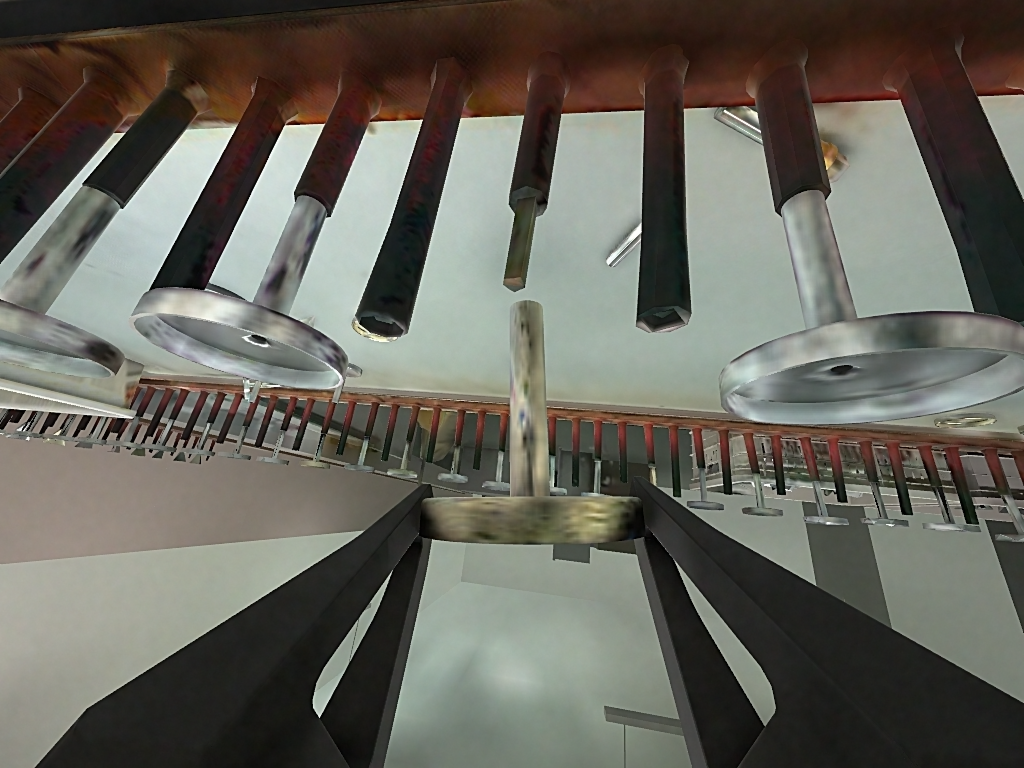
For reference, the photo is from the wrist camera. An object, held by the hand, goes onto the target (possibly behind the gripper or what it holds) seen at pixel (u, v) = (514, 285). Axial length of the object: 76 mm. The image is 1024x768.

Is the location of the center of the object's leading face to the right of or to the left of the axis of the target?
Right

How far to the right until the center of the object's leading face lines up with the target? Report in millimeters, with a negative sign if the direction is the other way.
-5

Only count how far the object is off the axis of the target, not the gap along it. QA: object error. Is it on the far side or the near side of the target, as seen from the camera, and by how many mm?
Far side, 4 mm

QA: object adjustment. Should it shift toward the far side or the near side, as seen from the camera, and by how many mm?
Near side, 4 mm

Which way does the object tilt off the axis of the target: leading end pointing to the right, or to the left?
Left

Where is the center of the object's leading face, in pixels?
(526, 309)

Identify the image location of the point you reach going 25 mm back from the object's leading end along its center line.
(527, 372)

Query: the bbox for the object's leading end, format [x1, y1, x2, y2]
[509, 300, 542, 318]

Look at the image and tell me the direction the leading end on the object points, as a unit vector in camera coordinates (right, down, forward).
[0.00, -0.95, 0.33]

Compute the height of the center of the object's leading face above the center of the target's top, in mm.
7

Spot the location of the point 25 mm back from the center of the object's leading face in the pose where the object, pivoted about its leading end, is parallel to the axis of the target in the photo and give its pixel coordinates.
(519, 371)

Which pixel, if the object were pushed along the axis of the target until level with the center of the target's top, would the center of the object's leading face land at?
(527, 294)

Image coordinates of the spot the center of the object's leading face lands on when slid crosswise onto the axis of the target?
(512, 301)
